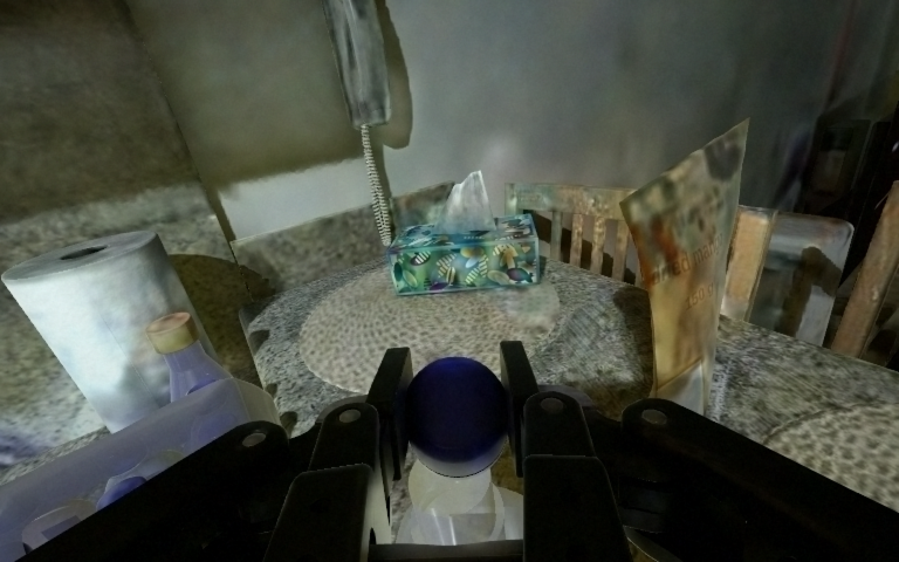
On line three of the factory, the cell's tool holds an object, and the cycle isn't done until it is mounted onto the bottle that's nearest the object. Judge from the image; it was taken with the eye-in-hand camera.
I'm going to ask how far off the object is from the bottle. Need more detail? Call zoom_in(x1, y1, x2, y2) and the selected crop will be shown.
zoom_in(330, 270, 610, 550)
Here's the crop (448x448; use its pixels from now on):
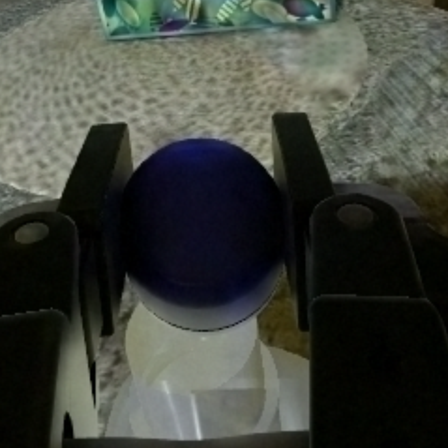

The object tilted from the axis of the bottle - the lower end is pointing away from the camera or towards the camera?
away
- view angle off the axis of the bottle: 38°
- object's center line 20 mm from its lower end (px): x=197, y=209

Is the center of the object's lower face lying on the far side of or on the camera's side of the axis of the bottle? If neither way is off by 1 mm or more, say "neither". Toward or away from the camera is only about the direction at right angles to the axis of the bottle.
far side

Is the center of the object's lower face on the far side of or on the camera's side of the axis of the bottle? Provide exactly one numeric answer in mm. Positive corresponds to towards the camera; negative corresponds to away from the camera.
-6

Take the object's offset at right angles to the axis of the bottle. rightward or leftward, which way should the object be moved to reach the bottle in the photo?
leftward

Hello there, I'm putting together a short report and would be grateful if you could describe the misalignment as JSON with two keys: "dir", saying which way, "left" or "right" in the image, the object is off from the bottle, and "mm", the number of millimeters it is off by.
{"dir": "right", "mm": 6}
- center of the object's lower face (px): x=205, y=250
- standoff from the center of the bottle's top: 13 mm
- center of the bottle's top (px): x=190, y=328
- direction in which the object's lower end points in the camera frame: [0.08, 0.64, 0.77]
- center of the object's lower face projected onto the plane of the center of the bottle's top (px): x=213, y=296
